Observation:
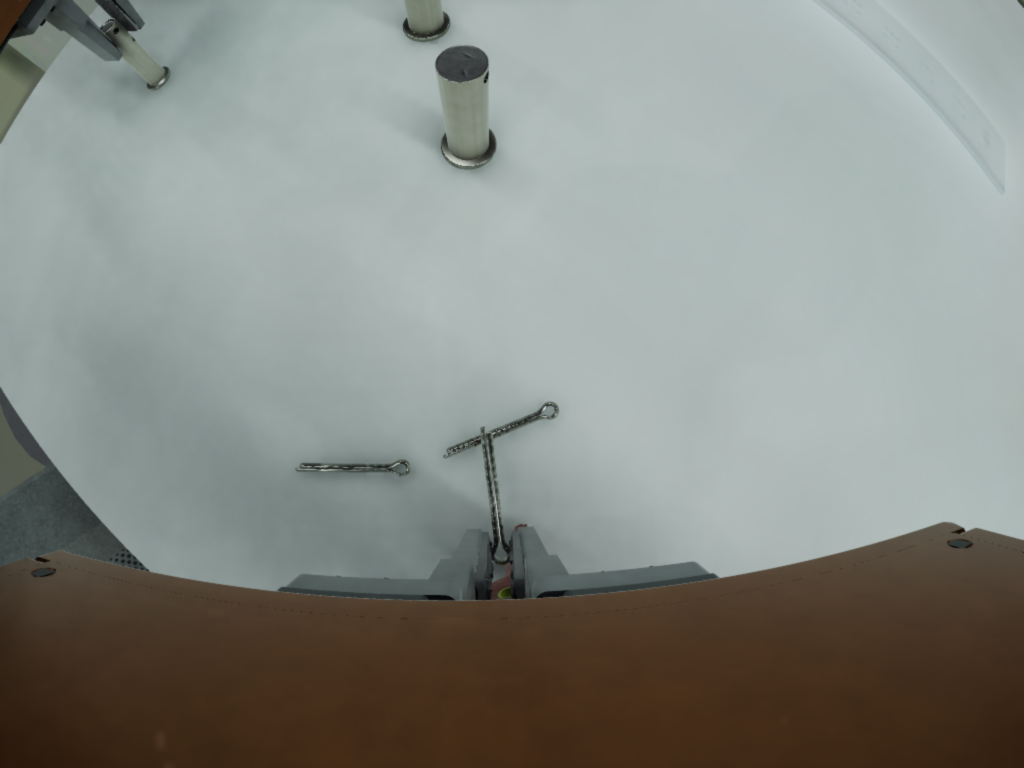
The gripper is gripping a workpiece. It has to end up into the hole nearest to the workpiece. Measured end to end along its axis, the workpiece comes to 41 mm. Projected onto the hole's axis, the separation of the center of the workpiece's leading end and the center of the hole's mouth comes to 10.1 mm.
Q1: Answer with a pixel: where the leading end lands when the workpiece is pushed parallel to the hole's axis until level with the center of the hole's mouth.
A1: (512, 594)

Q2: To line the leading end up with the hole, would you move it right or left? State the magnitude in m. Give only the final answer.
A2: 0.0014 m right

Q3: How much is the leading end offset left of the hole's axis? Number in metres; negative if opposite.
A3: 0.0014

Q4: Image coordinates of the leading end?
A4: (502, 564)

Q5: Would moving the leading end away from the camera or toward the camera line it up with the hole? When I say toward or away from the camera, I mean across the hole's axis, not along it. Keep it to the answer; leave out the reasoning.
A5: Away

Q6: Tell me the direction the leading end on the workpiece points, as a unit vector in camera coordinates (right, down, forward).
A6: [0.11, 0.99, -0.02]

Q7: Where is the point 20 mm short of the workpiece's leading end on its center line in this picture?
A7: (494, 498)

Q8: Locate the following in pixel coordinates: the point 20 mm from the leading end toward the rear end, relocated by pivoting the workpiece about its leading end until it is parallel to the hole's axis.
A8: (482, 501)
